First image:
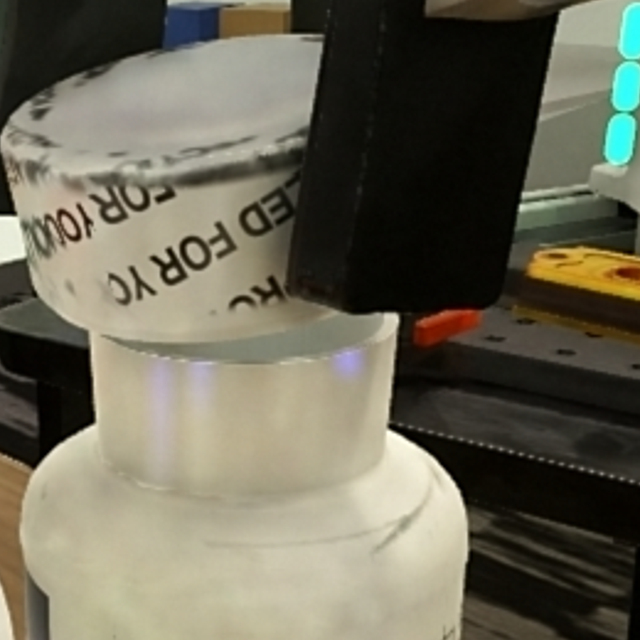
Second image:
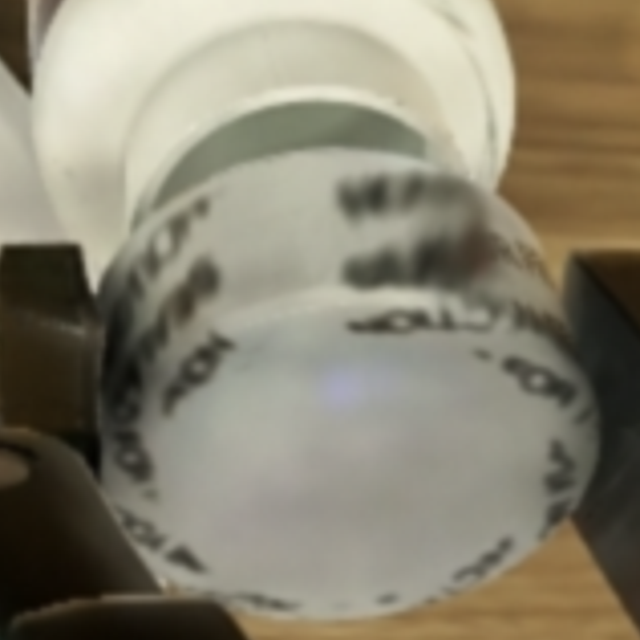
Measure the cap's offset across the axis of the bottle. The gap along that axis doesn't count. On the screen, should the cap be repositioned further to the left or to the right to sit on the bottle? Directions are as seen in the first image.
It should be repositioned further to the right.

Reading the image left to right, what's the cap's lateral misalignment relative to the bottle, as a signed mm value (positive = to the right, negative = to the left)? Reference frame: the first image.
-1.5 mm

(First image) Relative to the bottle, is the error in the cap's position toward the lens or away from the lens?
Toward the lens

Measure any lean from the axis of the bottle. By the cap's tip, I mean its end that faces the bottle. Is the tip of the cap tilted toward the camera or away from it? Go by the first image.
away

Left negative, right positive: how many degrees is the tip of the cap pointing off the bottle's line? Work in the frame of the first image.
7°

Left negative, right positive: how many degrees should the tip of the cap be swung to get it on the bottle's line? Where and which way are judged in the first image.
-7°

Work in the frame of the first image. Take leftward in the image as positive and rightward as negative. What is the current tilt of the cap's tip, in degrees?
-7°
